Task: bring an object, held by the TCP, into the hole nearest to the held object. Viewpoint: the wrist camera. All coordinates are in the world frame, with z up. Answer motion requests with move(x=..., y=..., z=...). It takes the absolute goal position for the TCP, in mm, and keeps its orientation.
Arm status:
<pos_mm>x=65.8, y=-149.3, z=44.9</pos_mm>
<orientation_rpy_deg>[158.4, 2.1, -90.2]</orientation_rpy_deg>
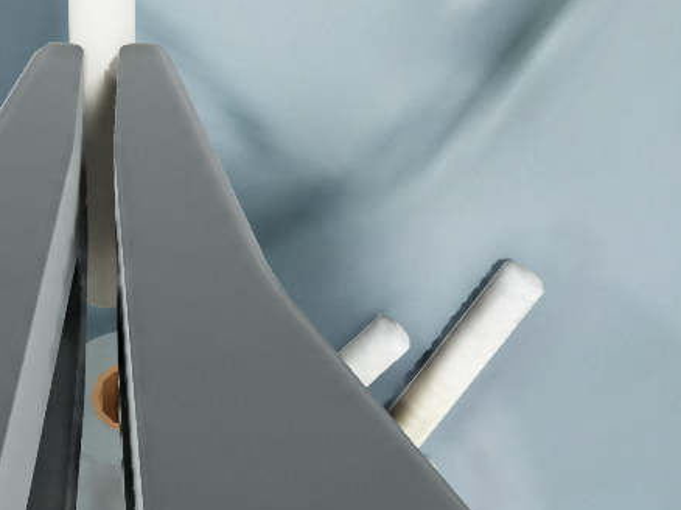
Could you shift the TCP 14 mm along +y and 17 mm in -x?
move(x=48.8, y=-135.3, z=44.9)
